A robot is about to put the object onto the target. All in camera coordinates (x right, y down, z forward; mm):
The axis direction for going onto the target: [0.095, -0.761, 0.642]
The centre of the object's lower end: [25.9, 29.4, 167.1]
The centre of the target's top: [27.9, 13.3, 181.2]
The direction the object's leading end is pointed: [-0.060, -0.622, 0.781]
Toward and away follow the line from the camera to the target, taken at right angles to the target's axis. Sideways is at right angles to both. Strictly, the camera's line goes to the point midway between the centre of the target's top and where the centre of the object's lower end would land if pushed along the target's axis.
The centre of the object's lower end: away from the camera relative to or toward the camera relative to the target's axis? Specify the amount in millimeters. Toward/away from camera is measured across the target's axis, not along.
Toward, 0.4 mm
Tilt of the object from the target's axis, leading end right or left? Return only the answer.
Left
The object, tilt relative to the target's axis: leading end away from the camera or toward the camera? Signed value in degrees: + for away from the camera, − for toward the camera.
+10.3
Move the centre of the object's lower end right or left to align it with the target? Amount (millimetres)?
Left, 0.1 mm
